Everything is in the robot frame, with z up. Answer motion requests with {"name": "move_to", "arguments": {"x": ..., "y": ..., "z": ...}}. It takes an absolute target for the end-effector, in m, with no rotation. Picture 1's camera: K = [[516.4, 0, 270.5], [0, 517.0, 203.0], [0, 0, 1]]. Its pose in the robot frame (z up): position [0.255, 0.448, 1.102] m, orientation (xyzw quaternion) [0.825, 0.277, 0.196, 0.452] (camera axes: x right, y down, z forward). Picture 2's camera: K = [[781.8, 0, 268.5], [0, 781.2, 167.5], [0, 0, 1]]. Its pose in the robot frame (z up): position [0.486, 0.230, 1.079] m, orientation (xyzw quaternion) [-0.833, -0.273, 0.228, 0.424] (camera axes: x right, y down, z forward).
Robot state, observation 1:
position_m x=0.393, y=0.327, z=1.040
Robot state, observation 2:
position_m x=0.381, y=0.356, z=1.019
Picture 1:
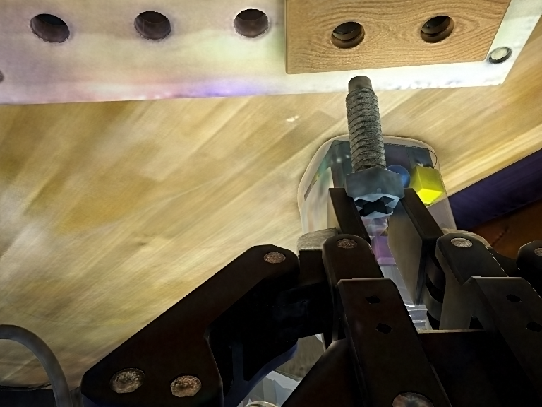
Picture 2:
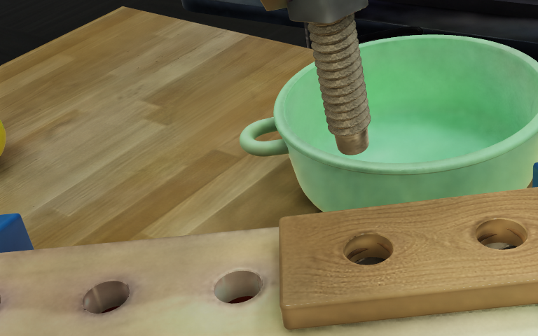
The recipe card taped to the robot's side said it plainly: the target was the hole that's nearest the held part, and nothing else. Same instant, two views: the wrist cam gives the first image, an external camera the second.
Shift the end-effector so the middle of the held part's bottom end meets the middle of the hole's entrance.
{"name": "move_to", "arguments": {"x": 0.385, "y": 0.353, "z": 0.989}}

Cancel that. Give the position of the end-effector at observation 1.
x=0.393, y=0.327, z=1.040

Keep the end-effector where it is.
{"name": "move_to", "arguments": {"x": 0.381, "y": 0.356, "z": 1.019}}
